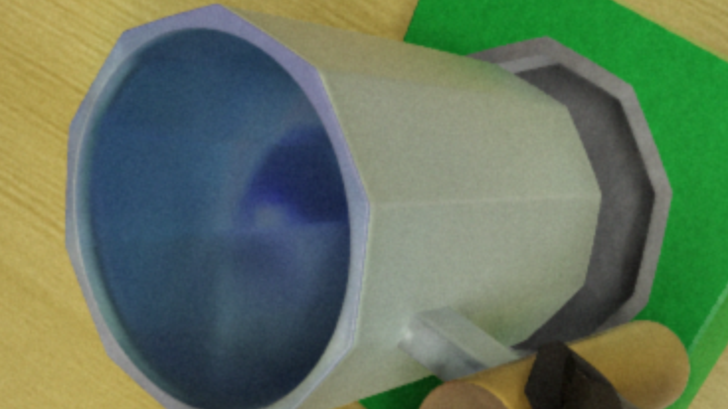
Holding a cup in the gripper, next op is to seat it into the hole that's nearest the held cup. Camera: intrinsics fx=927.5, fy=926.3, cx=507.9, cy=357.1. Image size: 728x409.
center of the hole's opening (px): (514, 212)
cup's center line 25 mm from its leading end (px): (425, 212)
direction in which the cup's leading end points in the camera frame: [0.49, -0.17, 0.86]
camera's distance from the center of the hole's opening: 27.1 cm
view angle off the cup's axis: 31°
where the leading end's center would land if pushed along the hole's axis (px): (482, 209)
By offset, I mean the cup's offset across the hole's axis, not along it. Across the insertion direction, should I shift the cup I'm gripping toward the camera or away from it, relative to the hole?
I should shift it toward the camera.
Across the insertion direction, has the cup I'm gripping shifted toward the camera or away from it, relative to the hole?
It has shifted away from the camera.
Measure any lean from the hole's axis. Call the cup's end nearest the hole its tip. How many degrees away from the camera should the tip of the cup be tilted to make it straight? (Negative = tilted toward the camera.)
-4°
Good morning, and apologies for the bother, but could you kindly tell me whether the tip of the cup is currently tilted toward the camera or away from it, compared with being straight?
Away
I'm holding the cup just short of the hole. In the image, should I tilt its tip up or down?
Down
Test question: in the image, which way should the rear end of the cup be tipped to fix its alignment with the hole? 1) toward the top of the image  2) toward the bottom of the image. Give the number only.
1
